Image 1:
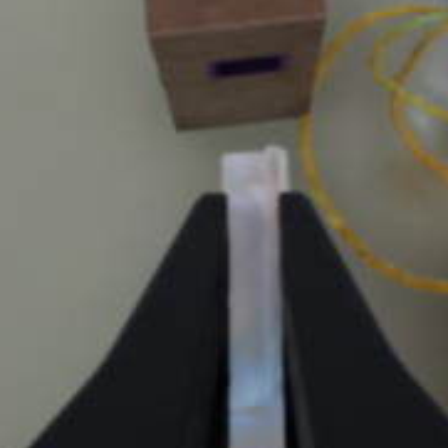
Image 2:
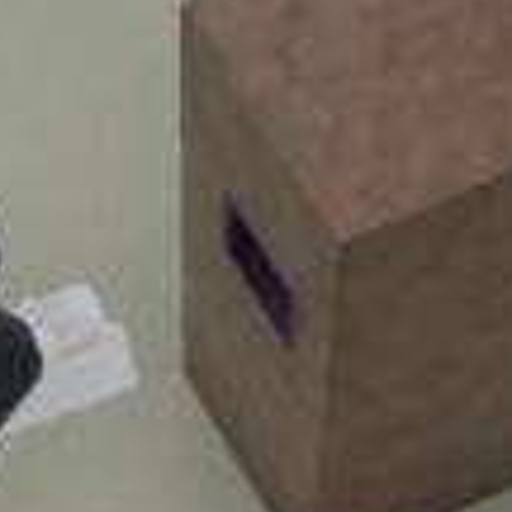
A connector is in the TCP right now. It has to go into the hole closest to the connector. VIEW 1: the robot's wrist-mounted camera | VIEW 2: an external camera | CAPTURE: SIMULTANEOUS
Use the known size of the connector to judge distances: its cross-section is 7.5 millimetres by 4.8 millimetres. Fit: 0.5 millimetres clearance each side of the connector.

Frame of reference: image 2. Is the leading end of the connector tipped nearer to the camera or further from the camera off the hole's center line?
nearer
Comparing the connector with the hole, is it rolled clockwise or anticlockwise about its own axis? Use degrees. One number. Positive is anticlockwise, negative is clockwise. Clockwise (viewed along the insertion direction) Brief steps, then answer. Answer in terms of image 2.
Across its leading end, its midline runs from (108, 300) to (123, 354)
Matched to the hole, that would run from (112, 308) to (119, 346)
So it's rolled about 18° anticlockwise
Answer: 18
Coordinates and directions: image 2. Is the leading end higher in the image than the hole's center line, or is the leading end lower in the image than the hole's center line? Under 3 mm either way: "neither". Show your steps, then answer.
Leading end at (115, 327), hole at (259, 272)
Gap along the axis ≈ 10.5 mm
Pushed straight in, it lands at (255, 268)
Its miss has a component of 4.8 px toward the top of the picture
Scale that way ≈ 14.84 px/mm
Offset = 4.8 / 14.84 = 0.3 mm
Answer: neither
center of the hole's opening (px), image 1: (248, 66)
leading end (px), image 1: (253, 149)
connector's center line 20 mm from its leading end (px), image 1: (256, 334)
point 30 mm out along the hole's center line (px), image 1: (276, 326)
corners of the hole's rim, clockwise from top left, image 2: (230, 200), (291, 293), (287, 344), (228, 252)
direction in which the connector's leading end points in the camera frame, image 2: [0.93, -0.35, 0.10]
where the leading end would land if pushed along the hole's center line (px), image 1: (245, 67)
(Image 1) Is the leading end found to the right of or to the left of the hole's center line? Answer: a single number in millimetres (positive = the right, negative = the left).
-0.4
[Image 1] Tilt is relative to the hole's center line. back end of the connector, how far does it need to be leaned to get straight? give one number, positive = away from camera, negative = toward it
-4°
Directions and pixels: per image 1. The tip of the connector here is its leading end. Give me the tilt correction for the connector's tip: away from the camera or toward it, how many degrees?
Away from the camera, 4°
